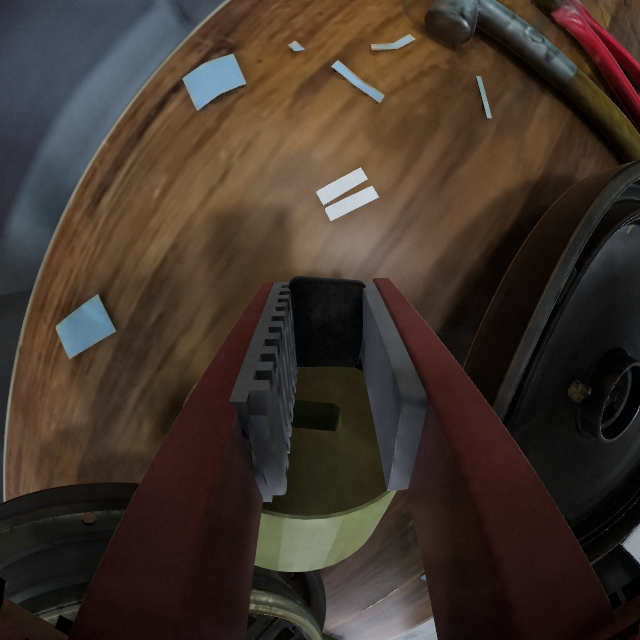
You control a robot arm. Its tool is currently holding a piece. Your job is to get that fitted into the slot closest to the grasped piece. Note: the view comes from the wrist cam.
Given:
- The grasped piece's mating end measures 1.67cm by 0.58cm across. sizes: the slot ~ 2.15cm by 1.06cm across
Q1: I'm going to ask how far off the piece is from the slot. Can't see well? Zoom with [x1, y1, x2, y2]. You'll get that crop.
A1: [170, 280, 400, 510]
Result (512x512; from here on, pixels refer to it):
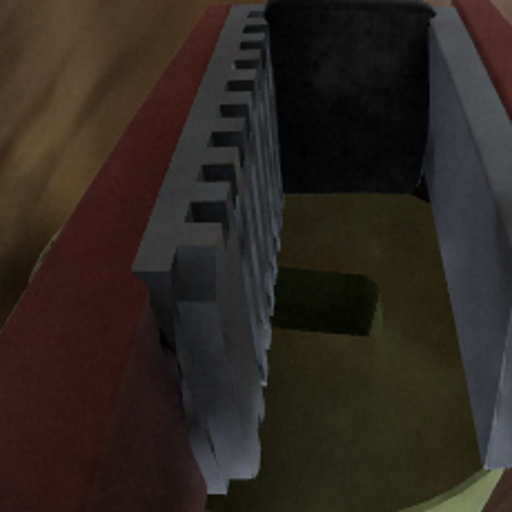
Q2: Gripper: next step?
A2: Swing the piece's tail end 6 deg right, pivoting on its leading end. Move the piece 4.2 mm left and 3.1 mm toward the camera. Then slide it straight in.
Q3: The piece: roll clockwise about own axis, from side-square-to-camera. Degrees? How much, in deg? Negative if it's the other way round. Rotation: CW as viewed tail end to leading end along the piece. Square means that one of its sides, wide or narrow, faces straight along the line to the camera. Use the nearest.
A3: -3
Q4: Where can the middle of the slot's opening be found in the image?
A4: (289, 296)
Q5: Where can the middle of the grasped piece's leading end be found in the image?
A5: (345, 190)
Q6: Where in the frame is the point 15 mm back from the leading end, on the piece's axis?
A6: (352, 61)
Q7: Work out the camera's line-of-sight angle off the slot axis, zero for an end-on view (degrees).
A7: 48 deg
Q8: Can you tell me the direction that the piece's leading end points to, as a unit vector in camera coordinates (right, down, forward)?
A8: [-0.04, 0.90, 0.43]
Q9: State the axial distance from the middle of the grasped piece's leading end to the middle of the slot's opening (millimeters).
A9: 13.8 mm
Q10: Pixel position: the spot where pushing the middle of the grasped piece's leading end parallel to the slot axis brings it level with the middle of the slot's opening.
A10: (327, 285)
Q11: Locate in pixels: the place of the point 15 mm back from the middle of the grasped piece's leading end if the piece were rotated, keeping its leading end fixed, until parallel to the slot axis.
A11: (367, 62)
